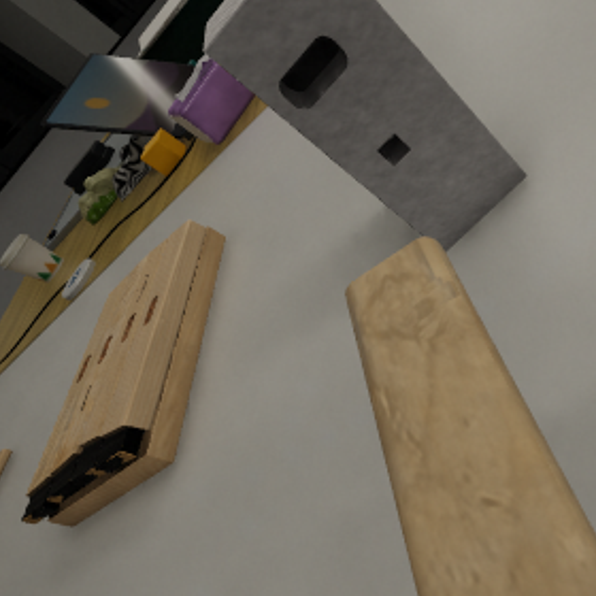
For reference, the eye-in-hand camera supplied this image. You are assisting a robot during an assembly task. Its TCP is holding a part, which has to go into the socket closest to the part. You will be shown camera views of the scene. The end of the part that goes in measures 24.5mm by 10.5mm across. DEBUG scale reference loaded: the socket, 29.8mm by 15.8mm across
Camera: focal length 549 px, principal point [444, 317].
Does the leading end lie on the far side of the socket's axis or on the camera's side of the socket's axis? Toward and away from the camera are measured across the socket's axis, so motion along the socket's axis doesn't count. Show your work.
Leading end at [395, 273], socket at [313, 74]
Gap along the axis ≈ 134.2 mm
Pushed straight in, it lands at [320, 90]
Its miss has a component of 17.7 px away from the camera
Scale that way ≈ 2.65 px/mm
Offset = 17.7 / 2.65 = 6.7 mm
Answer: far side
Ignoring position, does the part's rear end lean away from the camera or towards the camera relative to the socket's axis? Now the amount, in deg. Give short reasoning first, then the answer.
Leading end at [395, 273]
50 mm back along its center line: [460, 446]
If it were straight, that would be at [466, 448]
The difference has a component of 3.6 px towards the camera
At about 3.66 px/mm, that's 3.6 / 3.66 = 1.0 mm
Its rear end leans asin(1.0 / 50) = 1° that way, so its leading end points away from the camera
Answer: towards, 1°
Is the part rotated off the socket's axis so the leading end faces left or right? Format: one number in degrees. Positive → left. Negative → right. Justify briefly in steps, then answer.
Leading end at [395, 273]
50 mm back along its center line: [460, 446]
If it were straight, that would be at [466, 448]
The difference has a component of 4.9 px left
At about 6.33 px/mm, that's 4.9 / 6.33 = 0.8 mm
Its rear end leans asin(0.8 / 50) = 1° that way, so its leading end points right
Answer: -1
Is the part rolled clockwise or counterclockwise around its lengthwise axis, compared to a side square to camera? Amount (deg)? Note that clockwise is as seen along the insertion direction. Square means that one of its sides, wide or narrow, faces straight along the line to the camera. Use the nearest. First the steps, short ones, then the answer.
Across its leading end, its midline runs from [350, 302] to [440, 244]
Square to the camera, that would run from [343, 292] to [445, 255]
So it's rolled about 16° counterclockwise
Answer: counterclockwise, 16°
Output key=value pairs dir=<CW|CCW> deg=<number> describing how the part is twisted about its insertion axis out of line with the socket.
dir=CW deg=12
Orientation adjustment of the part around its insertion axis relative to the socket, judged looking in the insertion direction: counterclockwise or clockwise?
counterclockwise
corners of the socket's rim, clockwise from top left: [323, 29], [353, 60], [304, 115], [273, 87]
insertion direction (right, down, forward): [-0.29, -0.61, 0.73]
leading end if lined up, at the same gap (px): [385, 250]
